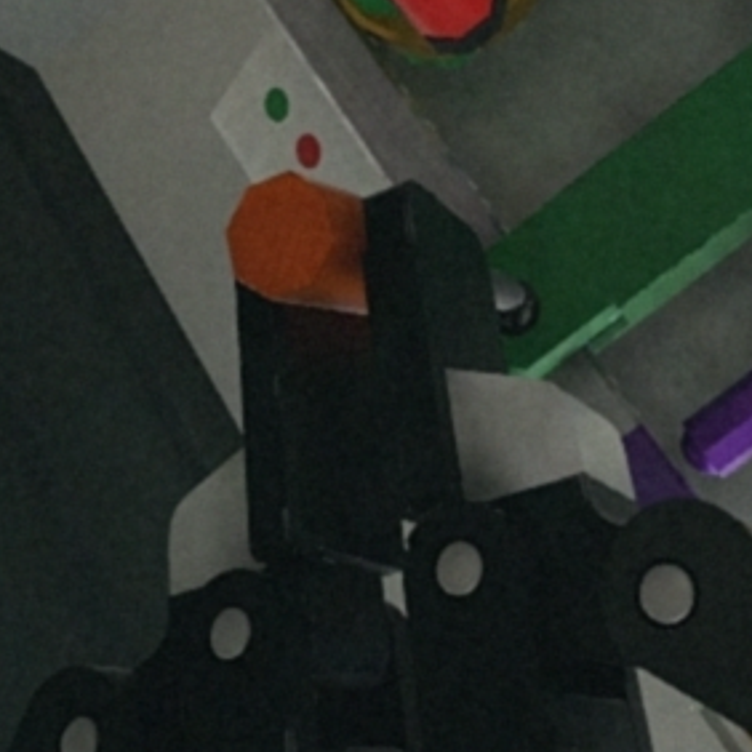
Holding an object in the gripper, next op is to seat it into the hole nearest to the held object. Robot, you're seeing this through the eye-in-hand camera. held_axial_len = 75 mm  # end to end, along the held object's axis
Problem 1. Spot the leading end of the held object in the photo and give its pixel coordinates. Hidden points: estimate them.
(516, 294)

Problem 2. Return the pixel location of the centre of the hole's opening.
(512, 307)

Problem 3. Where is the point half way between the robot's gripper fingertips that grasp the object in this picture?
(363, 241)

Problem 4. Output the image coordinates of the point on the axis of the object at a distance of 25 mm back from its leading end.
(458, 279)

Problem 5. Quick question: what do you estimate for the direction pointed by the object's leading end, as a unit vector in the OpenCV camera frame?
[0.38, 0.20, 0.90]

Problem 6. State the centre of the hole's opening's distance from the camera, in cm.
21.0 cm

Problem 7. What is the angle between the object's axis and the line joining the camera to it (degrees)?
21°

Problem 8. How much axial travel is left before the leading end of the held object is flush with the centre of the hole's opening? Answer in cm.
Hard to tell from nearly end-on: roughly 1.40 to 3.60 cm. A look from the side would settle it.

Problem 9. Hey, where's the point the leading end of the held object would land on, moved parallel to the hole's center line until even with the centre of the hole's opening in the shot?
(535, 306)

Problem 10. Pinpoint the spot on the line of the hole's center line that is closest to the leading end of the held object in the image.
(491, 296)

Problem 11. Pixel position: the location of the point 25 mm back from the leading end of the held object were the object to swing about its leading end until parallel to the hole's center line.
(482, 273)

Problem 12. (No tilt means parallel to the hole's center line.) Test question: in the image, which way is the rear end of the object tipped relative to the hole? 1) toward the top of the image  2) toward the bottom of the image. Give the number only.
2

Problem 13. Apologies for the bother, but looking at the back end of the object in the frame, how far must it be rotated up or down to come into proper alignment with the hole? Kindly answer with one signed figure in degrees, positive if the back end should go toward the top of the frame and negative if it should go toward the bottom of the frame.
+2°

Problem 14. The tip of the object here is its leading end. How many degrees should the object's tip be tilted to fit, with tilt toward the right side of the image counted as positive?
-9°

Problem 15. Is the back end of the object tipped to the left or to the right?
left
